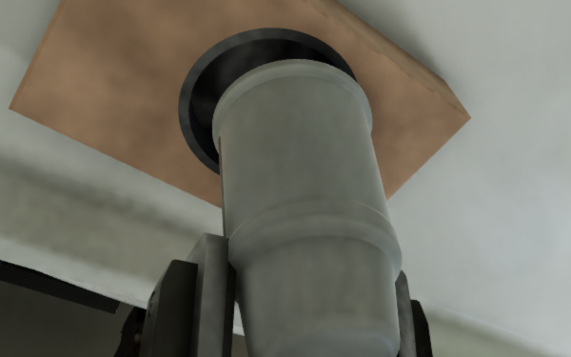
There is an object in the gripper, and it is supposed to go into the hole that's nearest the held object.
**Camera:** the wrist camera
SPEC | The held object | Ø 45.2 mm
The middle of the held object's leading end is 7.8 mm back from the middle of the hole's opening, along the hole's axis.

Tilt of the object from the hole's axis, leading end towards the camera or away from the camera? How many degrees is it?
Towards, 8 deg

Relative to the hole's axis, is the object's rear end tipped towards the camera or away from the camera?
Away
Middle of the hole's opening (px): (271, 115)
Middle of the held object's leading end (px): (292, 125)
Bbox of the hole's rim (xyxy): [188, 39, 351, 179]
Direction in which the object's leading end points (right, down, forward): [-0.09, -0.69, 0.72]
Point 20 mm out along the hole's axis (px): (275, 153)
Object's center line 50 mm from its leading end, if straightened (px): (313, 250)
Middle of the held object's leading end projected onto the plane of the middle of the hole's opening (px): (289, 111)
